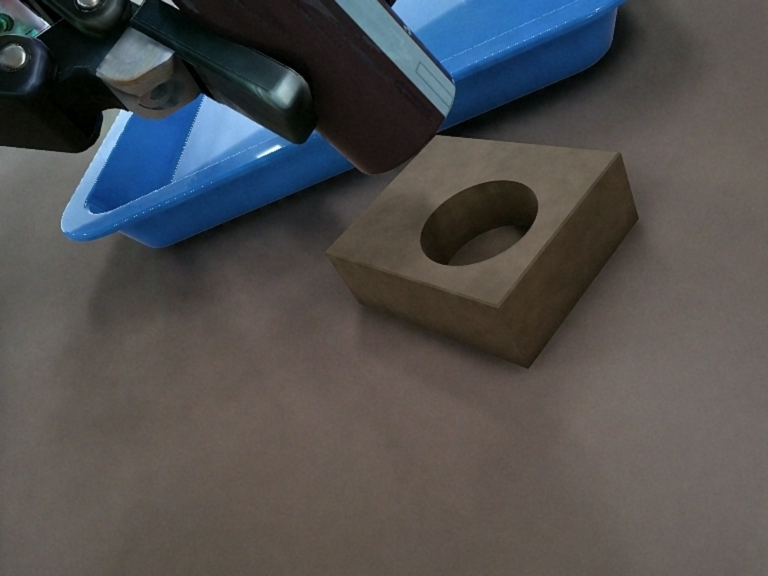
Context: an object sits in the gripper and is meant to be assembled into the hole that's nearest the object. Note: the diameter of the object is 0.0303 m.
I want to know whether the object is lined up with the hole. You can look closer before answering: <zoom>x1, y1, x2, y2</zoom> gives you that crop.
<zoom>250, 0, 710, 460</zoom>
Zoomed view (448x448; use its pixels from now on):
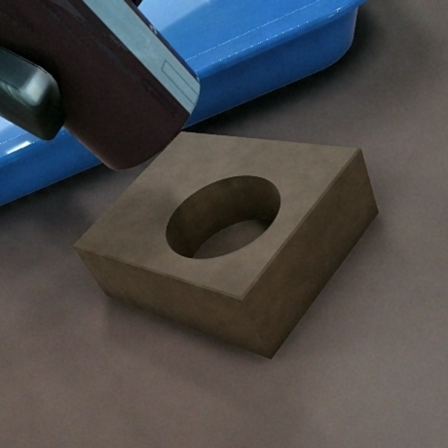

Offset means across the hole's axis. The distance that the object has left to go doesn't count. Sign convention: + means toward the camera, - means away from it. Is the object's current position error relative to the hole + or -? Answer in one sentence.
The error is +.

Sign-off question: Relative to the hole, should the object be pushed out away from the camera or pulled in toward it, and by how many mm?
Out away from the camera, 2 mm

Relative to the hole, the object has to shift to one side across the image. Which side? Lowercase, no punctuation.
right

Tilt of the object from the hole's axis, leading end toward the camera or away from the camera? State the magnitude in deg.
0°

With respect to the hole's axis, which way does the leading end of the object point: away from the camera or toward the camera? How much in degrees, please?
0°

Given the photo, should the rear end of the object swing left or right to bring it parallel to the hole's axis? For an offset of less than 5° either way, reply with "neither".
right

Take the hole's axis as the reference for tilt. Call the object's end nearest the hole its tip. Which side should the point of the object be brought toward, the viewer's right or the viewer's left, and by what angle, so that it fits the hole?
The viewer's left, 17°

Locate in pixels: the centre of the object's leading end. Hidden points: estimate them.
(152, 121)

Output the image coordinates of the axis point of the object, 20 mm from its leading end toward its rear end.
(94, 64)

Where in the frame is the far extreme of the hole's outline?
(206, 185)

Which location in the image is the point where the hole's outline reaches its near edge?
(238, 249)

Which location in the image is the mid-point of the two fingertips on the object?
(95, 51)

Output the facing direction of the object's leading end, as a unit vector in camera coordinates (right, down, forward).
[0.67, 0.52, 0.54]

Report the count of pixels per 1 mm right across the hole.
3.7

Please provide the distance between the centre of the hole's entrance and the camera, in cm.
18.6 cm

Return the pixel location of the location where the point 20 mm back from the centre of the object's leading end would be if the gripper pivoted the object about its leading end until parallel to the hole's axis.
(115, 48)

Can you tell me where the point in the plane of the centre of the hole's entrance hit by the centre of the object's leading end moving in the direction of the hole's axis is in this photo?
(205, 228)
